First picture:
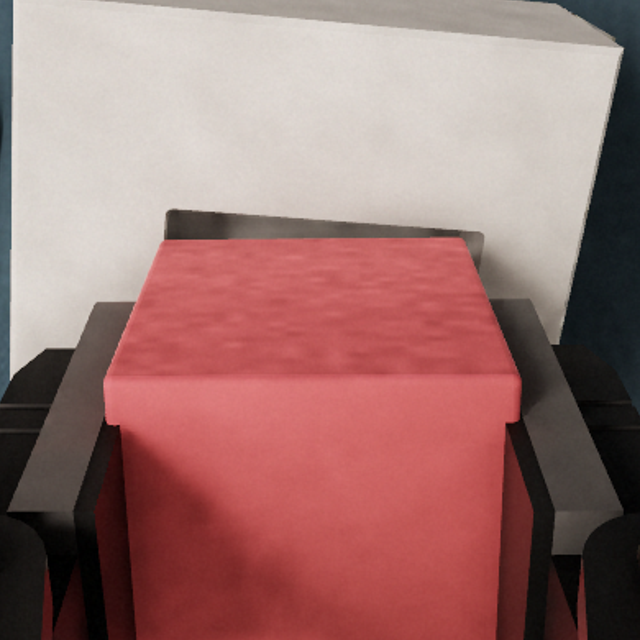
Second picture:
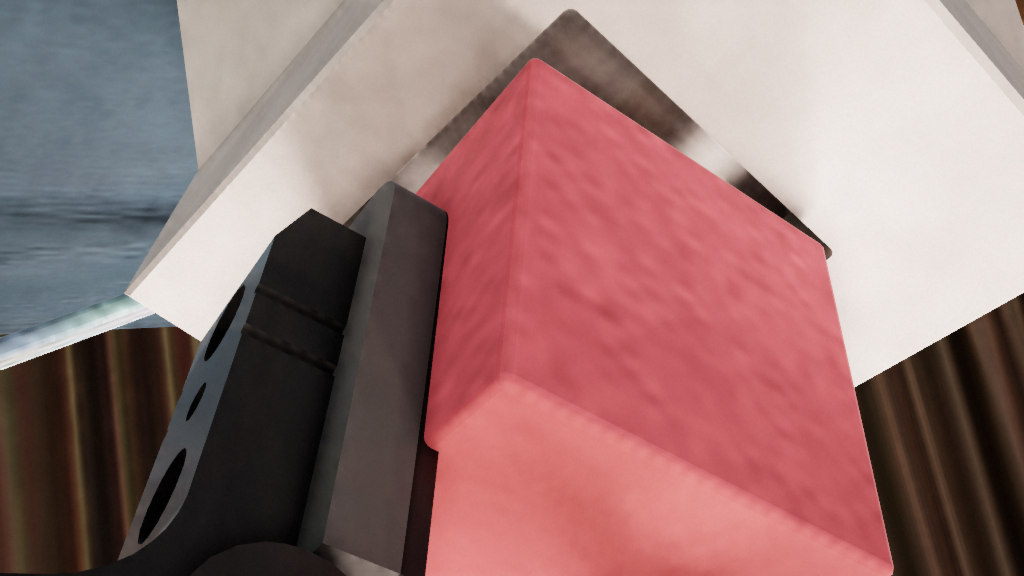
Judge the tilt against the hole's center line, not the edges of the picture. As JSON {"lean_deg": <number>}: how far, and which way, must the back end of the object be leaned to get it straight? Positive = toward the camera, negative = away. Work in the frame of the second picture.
{"lean_deg": 6}

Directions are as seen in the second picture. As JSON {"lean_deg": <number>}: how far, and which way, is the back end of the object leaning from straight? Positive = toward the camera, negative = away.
{"lean_deg": -6}

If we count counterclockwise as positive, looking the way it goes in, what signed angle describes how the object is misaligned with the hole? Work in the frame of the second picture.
7°
